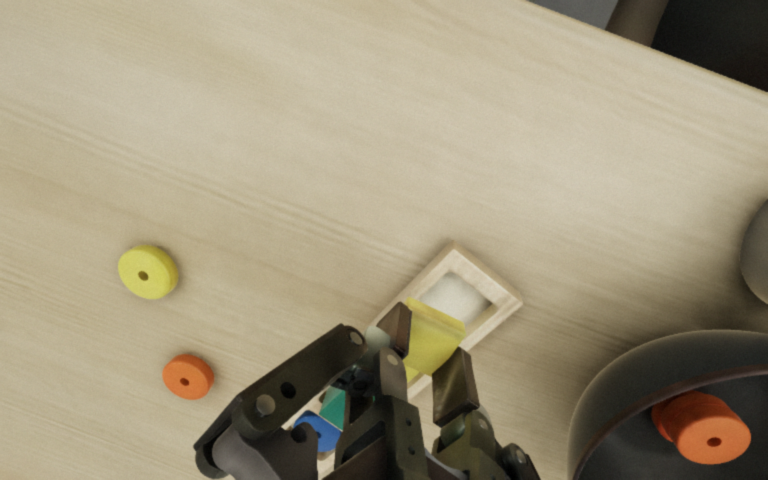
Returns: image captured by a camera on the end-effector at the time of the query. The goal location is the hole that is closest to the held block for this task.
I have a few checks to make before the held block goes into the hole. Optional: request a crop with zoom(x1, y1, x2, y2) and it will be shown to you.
zoom(280, 170, 560, 450)
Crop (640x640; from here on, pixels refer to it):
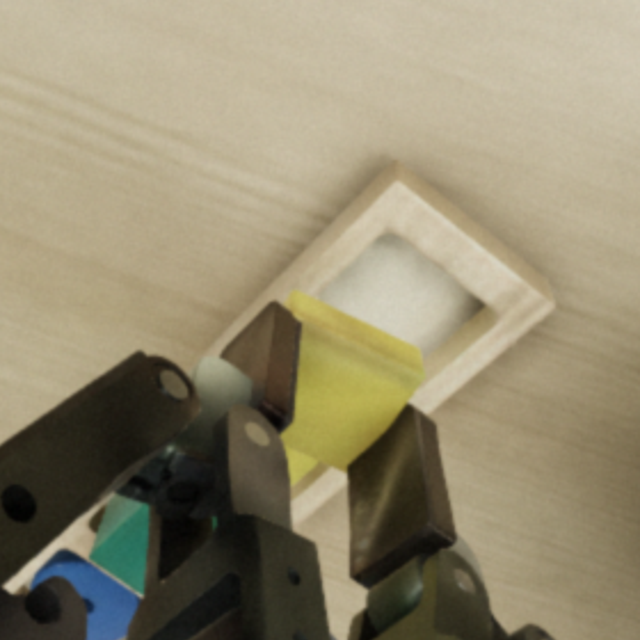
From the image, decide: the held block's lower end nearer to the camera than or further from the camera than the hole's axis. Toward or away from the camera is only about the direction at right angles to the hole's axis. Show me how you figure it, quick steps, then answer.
Leading end at (323, 369), hole at (393, 321)
Gap along the axis ≈ 32.7 mm
Pushed straight in, it lands at (329, 293)
Its miss has a component of 25.4 px nearer to the camera
Scale that way ≈ 3.26 px/mm
Offset = 25.4 / 3.26 = 7.8 mm
So: Nearer
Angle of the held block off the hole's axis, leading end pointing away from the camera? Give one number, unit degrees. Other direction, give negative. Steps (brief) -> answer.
If it were straight, the held block would be seen about 36° from end-on
It's seen about 36° from end-on
Its back end leans 36 - 36 = 0°
So: 0
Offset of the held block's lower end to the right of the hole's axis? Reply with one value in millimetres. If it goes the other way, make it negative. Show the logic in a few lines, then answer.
Leading end at (323, 369), hole at (393, 321)
Gap along the axis ≈ 32.7 mm
Pushed straight in, it lands at (329, 293)
Its miss has a component of 64.8 px to the left
Scale that way ≈ 3.85 px/mm
Offset = 64.8 / 3.85 = 16.8 mm
So: -16.8
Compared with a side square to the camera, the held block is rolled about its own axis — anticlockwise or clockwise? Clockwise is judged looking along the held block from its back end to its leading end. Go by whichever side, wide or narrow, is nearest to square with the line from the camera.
Clockwise
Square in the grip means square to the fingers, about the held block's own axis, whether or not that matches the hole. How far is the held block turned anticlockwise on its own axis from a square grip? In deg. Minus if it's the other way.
13
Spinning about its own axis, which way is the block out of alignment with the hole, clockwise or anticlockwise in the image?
It's out anticlockwise.
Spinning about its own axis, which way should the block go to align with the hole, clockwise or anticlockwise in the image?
It should go clockwise.
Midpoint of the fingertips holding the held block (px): (326, 379)
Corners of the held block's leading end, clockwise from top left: (293, 285), (422, 347), (351, 446), (229, 390)
